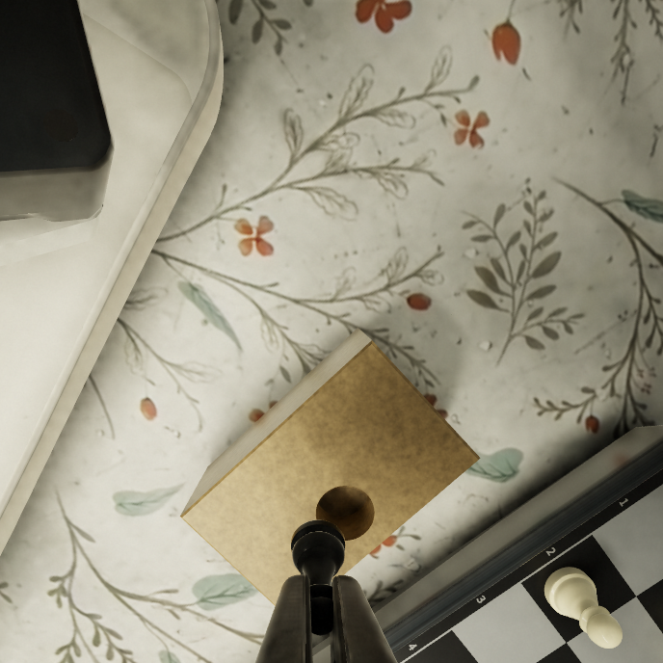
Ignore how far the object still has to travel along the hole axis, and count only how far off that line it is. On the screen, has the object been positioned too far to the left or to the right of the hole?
It has been positioned too far to the left.

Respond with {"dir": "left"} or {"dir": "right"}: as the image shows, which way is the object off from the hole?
{"dir": "left"}

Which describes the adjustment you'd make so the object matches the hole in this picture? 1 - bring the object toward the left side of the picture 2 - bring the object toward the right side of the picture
2

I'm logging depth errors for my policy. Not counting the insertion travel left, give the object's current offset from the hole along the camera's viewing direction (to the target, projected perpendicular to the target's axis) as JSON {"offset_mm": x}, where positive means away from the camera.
{"offset_mm": -5.3}

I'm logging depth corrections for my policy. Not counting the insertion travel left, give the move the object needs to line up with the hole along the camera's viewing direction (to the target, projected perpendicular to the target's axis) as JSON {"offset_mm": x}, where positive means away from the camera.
{"offset_mm": 5.3}

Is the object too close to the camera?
Yes.

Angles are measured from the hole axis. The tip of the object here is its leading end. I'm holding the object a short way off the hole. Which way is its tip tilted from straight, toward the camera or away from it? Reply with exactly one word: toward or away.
toward

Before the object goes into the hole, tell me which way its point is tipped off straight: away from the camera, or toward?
Toward

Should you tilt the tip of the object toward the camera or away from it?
away
